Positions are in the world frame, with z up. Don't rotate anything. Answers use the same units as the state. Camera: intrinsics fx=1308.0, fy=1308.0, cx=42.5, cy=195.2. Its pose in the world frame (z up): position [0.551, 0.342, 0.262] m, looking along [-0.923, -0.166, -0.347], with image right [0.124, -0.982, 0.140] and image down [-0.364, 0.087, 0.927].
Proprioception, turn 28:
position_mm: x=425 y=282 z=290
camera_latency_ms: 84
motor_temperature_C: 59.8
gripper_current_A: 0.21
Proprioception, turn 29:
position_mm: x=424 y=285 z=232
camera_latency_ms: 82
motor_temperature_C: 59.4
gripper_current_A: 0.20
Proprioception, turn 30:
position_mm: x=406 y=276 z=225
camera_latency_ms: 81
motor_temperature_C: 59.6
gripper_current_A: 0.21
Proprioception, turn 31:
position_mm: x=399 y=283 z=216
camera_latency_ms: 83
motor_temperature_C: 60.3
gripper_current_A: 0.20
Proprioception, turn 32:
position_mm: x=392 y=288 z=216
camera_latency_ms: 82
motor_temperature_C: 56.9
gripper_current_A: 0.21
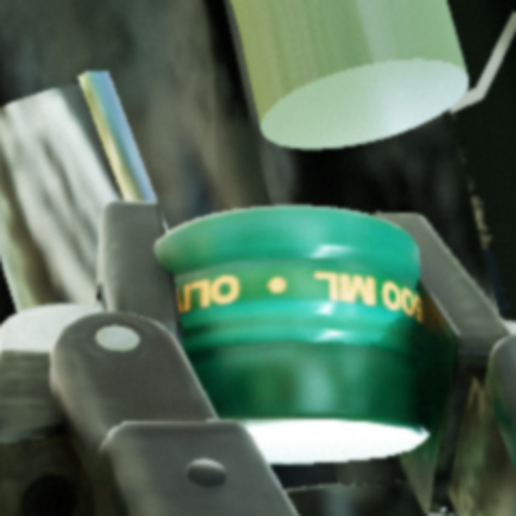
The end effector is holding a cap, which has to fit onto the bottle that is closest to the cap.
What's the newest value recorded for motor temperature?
56.9 C

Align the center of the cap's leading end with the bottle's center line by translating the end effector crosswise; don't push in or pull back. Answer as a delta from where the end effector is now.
x=3 y=-13 z=0

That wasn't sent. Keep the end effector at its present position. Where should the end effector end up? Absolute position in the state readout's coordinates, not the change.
x=392 y=288 z=216
